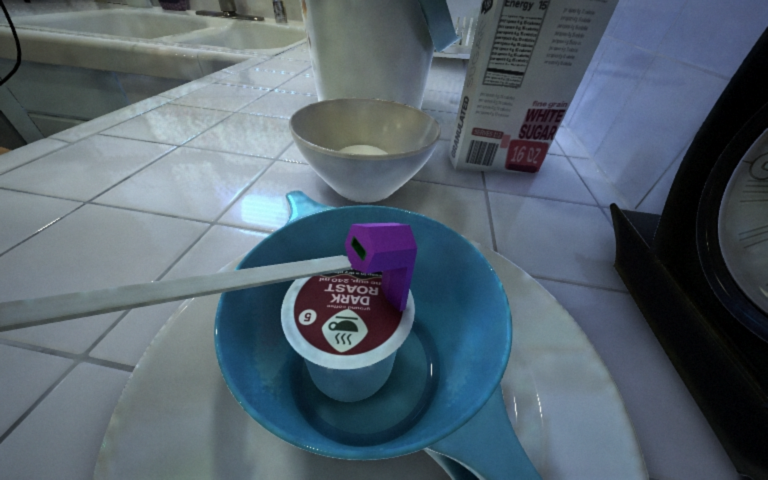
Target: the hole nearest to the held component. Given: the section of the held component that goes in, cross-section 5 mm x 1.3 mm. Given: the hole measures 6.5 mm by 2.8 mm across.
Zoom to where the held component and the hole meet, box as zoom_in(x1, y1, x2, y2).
zoom_in(230, 180, 410, 360)
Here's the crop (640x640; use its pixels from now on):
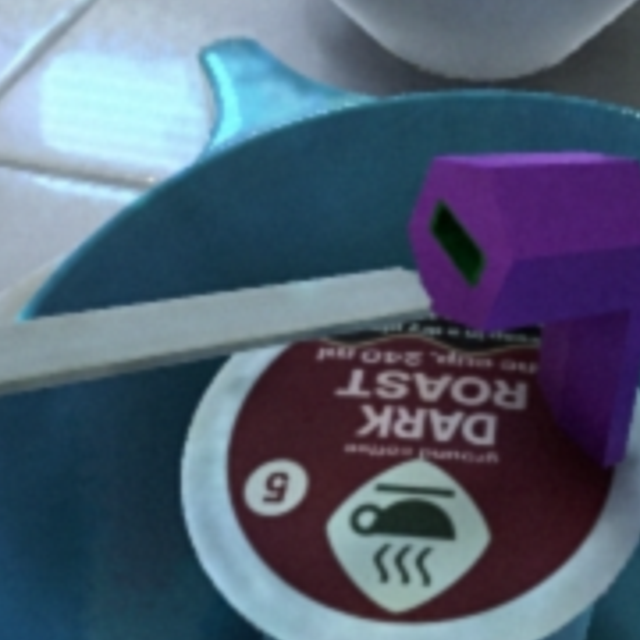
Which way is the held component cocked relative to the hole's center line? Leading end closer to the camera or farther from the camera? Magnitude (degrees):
farther, 0.1°
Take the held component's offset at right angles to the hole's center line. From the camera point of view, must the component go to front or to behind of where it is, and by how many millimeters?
To behind, 2 mm
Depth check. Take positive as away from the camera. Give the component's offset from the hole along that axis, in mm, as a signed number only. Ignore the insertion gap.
-2
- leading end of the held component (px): (419, 291)
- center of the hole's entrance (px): (456, 243)
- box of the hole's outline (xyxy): [432, 204, 482, 282]
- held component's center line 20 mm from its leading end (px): (152, 332)
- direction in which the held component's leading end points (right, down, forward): [0.77, -0.08, 0.63]
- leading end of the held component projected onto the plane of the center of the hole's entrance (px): (472, 285)
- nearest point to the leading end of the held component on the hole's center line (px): (403, 248)
